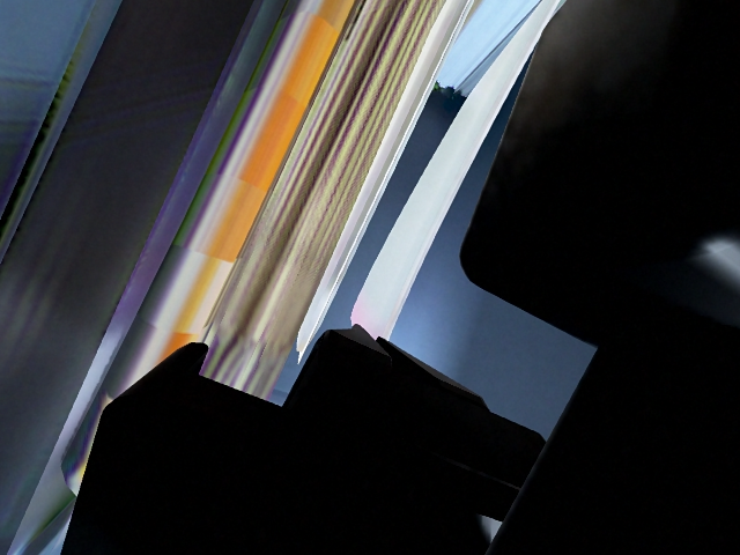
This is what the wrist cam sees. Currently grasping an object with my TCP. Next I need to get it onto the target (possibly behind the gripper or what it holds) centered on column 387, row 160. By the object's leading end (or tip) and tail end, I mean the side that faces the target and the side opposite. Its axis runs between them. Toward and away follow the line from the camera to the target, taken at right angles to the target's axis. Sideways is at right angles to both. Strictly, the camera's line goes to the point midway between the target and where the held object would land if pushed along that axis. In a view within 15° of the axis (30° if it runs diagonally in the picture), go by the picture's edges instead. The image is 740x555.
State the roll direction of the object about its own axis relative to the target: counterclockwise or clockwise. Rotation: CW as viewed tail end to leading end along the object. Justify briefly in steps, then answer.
Across its leading end, its midline runs from (354, 322) to (486, 64)
Matched to the target, that would run from (354, 324) to (481, 70)
So it's rolled about 4° counterclockwise
Answer: Counterclockwise

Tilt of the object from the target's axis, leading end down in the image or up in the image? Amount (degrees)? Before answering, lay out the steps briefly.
Leading end at (417, 199)
10 mm back along its center line: (430, 207)
If it were straight, that would be at (430, 207)
The difference has a component of 0.1 px up in the image
At about 1.7 px/mm, that's 0.1 / 1.7 = 0.1 mm
Its tail end leans asin(0.1 / 10) = 1° that way, so its leading end points down in the image
Answer: Down, 1 deg

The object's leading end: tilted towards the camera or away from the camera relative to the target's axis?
Away

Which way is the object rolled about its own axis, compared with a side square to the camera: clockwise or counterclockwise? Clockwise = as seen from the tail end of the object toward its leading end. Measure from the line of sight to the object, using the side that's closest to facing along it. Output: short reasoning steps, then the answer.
Across its leading end, its midline runs from (354, 322) to (486, 64)
Square to the camera, that would run from (354, 309) to (506, 43)
So it's rolled about 14° clockwise
Answer: Clockwise

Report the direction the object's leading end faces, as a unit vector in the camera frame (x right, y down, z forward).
[-0.88, -0.44, -0.17]

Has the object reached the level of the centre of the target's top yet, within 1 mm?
No

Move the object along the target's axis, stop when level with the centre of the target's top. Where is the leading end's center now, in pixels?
(377, 177)
